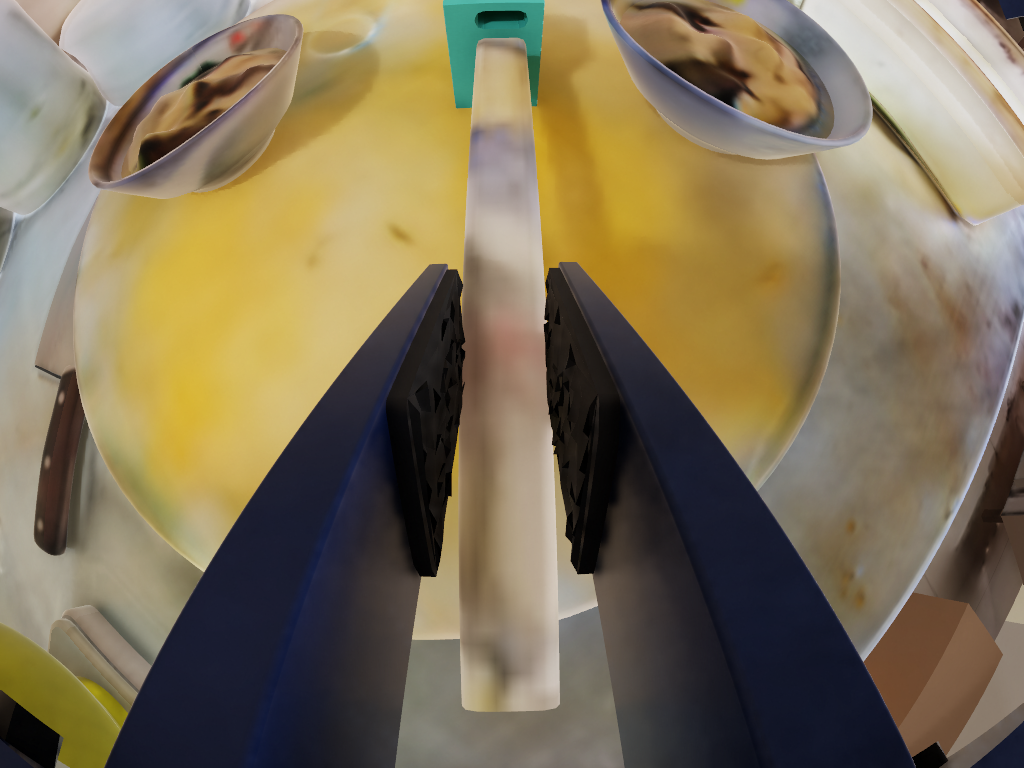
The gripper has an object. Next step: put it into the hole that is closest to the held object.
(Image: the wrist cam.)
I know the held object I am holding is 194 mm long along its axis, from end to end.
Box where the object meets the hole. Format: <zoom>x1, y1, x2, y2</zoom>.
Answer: <zoom>370, 0, 600, 230</zoom>
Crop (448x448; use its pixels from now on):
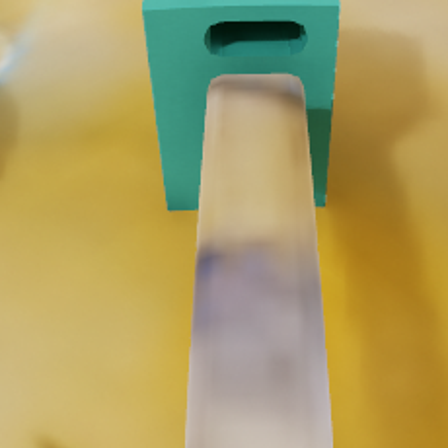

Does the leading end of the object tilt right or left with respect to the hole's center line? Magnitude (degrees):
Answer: 1° right

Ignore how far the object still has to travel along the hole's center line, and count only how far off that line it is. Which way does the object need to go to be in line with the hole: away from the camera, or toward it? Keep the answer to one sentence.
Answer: It needs to go toward the camera.

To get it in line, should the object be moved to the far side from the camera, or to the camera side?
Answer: To the camera side, 2.8 mm.

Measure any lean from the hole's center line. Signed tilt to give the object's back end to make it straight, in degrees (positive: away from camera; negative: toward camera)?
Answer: +8°

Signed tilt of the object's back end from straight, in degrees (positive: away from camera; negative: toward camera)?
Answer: -8°
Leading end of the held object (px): [255, 88]
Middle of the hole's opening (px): [255, 38]
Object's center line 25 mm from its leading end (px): [256, 152]
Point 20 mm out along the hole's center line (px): [257, 93]
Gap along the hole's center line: 14.6 mm
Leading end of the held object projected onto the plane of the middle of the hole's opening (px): [254, 49]
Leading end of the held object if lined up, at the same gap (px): [256, 77]
